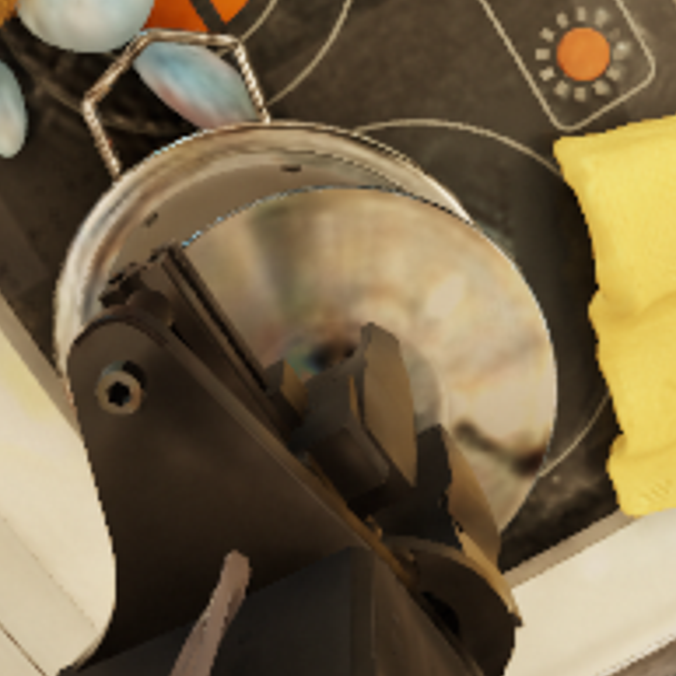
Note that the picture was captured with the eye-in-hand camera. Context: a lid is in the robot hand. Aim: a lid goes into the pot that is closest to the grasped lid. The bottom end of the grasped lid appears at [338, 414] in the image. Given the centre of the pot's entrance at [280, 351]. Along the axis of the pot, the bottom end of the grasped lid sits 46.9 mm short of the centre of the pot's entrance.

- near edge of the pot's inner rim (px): [292, 155]
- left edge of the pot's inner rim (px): [82, 333]
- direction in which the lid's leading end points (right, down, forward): [-0.23, -0.06, 0.97]
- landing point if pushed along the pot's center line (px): [338, 321]

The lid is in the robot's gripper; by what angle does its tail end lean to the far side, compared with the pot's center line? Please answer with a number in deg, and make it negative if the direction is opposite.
-7

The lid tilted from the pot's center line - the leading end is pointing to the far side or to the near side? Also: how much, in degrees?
far side, 7°

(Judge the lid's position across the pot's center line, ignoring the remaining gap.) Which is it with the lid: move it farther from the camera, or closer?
Move it farther from the camera, 8.2 mm.

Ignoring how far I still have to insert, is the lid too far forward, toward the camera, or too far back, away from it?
It's too far forward.

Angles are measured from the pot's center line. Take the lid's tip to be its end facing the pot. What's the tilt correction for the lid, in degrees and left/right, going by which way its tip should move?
10° right

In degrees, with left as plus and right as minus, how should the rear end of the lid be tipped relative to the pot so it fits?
+10°

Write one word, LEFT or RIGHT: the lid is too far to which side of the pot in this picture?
RIGHT

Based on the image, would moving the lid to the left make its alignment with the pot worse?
No
